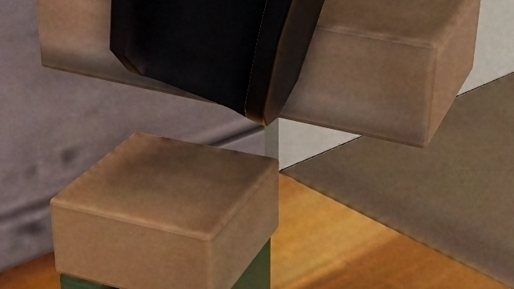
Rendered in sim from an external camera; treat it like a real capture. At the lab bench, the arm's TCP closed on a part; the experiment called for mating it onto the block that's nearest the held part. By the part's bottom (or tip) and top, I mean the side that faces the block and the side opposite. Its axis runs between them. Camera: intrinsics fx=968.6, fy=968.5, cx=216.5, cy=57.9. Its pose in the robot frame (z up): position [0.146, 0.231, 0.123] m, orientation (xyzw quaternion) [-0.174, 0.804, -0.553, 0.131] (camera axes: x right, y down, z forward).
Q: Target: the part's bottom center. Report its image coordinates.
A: (256, 69)

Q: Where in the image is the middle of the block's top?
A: (168, 177)

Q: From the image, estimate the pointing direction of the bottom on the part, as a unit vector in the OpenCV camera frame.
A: [0.00, 0.92, 0.40]

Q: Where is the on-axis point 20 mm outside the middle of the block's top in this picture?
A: (164, 68)

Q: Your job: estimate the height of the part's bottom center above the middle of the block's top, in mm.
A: 23.6 mm

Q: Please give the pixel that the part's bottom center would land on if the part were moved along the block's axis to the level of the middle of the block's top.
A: (257, 206)

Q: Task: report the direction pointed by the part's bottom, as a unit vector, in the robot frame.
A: [0.04, -0.03, -1.00]

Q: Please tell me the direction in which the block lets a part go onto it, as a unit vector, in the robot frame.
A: [0.00, 0.00, -1.00]

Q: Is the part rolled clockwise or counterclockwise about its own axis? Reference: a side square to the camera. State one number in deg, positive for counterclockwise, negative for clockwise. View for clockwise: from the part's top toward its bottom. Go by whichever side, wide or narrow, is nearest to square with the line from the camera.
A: -23.0

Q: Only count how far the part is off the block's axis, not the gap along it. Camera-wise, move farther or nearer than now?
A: Farther

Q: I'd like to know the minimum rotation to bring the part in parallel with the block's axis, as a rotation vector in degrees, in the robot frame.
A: [2, 2, 0]

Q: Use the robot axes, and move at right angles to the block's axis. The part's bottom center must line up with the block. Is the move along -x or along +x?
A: +x

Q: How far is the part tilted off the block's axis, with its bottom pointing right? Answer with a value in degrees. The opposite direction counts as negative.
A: -1.3

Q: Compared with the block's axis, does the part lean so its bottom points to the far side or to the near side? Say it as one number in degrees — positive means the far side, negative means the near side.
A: 2.6
